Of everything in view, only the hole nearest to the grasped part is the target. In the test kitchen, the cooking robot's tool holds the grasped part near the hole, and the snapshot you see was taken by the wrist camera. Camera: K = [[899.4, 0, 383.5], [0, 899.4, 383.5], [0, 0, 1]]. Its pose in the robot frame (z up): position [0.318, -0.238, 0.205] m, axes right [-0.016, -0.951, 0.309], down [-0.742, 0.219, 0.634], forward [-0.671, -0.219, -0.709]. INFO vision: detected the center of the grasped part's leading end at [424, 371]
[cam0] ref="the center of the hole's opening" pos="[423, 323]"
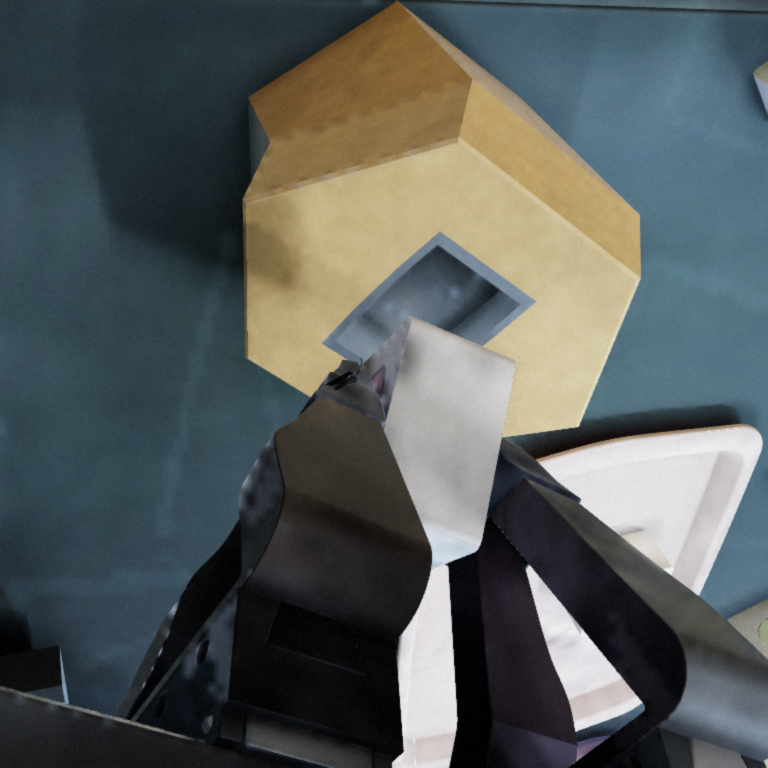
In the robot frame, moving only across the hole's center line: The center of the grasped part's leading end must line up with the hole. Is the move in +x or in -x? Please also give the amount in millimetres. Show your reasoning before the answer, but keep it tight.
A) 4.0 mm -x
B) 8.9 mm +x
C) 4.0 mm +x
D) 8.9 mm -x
Move right ≈ -2.3 mm, along [-0.15, -0.87, 0.46]
Move away from the camera ≈ 9.4 mm, along [-0.98, 0.10, -0.14]
x: -2.3 × -0.15 + 9.4 × -0.98 = -8.9 mm
=> D
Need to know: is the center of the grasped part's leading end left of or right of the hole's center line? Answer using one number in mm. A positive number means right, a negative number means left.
+2.3
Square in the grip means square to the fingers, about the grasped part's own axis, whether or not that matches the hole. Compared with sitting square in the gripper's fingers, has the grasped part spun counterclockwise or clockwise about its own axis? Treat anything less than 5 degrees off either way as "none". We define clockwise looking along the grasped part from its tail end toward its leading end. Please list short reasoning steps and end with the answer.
Across its leading end, its midline runs from [375, 351] to [471, 390]
Square in the fingers, that would run from [378, 349] to [468, 392]
So it's rolled about 7° counterclockwise
=> counterclockwise
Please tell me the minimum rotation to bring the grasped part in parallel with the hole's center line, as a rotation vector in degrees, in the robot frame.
[4, 14, -7]
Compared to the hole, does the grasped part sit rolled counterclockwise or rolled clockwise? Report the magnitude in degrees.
counterclockwise, 10 degrees
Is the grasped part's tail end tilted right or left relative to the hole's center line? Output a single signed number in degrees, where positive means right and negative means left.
-1
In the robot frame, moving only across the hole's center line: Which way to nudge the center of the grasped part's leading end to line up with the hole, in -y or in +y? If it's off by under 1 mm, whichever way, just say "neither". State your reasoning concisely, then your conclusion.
Move right ≈ -2.3 mm, along [-0.15, -0.87, 0.46]
Move away from the camera ≈ 9.4 mm, along [-0.98, 0.10, -0.14]
y: -2.3 × -0.87 + 9.4 × 0.1 = 2.9 mm
=> +y
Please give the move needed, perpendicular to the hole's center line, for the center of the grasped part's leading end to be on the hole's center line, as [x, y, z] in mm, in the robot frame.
[-8.9, 2.9, -2.4]
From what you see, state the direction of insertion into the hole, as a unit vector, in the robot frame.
[0.08, -0.48, -0.87]
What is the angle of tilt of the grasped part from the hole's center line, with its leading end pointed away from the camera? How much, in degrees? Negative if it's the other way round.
-16
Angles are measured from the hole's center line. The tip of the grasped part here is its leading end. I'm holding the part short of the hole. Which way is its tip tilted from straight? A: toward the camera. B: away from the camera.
A
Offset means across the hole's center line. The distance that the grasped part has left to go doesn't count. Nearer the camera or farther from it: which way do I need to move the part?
Farther from it.
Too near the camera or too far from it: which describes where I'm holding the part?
Too near the camera.
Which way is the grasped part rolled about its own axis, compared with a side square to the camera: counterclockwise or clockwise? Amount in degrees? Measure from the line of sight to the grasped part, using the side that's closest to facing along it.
clockwise, 18 degrees
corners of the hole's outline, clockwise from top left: [332, 339], [435, 243], [522, 305], [413, 391]
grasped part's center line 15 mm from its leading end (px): [407, 440]
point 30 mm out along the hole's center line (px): [400, 426]
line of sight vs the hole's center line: 44 degrees
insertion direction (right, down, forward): [0.18, -0.72, 0.67]
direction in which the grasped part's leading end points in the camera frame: [0.23, -0.87, 0.44]
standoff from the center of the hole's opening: 23.0 mm
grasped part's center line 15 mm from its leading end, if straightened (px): [411, 429]
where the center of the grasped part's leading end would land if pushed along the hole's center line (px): [440, 294]
